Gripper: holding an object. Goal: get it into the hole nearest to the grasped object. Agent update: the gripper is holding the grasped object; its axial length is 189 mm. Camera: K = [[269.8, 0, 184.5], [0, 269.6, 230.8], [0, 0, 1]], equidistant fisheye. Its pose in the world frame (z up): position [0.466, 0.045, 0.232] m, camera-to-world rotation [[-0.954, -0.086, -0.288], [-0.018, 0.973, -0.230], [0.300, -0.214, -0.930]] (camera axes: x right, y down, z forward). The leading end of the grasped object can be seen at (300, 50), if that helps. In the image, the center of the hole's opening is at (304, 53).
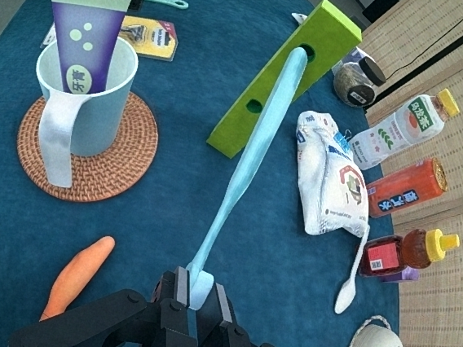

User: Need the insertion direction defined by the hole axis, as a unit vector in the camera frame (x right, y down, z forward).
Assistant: [0.46, -0.82, 0.34]

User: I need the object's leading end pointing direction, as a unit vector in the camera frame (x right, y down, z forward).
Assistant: [0.45, -0.89, -0.05]

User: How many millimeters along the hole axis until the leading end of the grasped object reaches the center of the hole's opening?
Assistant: 13.9 mm

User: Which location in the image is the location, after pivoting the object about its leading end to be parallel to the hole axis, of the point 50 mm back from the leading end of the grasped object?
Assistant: (286, 82)

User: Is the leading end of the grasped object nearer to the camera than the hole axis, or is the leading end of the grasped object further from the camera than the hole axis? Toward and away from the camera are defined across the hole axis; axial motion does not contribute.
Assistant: nearer

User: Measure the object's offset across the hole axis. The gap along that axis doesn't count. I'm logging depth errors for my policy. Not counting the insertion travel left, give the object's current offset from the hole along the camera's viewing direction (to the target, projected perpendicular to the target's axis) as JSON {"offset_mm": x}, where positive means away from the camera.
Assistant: {"offset_mm": -7.4}

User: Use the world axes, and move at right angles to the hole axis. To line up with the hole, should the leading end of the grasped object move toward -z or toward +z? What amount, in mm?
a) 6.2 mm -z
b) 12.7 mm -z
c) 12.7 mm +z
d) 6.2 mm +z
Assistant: a

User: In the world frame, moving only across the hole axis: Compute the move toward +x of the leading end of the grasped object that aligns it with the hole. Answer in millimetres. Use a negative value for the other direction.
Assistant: -4.4

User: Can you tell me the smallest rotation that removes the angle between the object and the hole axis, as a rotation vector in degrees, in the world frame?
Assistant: [19, -10, -6]

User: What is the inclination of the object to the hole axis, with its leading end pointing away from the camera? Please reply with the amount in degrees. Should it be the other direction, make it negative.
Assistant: -23

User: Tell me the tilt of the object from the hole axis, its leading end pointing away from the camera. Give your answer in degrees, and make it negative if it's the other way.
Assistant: -23

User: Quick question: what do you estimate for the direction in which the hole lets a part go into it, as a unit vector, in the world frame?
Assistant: [-0.46, -0.89, 0.00]

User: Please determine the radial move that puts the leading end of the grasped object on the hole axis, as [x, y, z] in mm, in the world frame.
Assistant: [-4.4, 2.3, -6.2]

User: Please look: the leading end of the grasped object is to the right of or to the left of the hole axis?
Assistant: left

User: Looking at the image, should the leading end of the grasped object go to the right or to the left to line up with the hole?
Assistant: right

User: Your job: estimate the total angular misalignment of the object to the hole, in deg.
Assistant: 23°
